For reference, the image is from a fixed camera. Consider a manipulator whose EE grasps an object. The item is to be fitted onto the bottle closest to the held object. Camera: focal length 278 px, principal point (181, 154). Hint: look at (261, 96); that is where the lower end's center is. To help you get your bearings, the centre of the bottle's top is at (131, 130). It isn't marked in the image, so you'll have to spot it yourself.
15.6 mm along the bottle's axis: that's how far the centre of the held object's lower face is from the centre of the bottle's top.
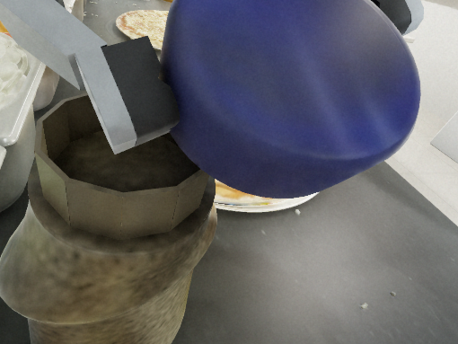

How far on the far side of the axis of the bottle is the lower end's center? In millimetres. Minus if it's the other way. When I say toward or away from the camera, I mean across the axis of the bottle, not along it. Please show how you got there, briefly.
Lower end at (261, 96), bottle at (131, 130)
Gap along the axis ≈ 15.6 mm
Pushed straight on, it lands at (243, 142)
Its miss has a component of 13.9 px away from the camera
Scale that way ≈ 1.9 px/mm
Offset = 13.9 / 1.9 = 7.3 mm
Final answer: 7.3
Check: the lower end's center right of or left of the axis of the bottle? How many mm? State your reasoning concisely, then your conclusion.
Lower end at (261, 96), bottle at (131, 130)
Gap along the axis ≈ 15.6 mm
Pushed straight on, it lands at (243, 142)
Its miss has a component of 111.6 px right
Scale that way ≈ 3.37 px/mm
Offset = 111.6 / 3.37 = 33.1 mm
Final answer: 33.1 mm right
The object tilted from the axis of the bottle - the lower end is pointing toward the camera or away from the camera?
Away
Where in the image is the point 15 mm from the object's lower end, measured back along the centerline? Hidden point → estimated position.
(290, 57)
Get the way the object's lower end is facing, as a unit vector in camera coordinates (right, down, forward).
[-0.16, 0.39, 0.91]
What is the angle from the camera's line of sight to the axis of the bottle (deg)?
55
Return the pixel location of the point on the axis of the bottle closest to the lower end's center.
(135, 80)
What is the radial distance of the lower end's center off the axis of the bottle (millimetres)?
34.0
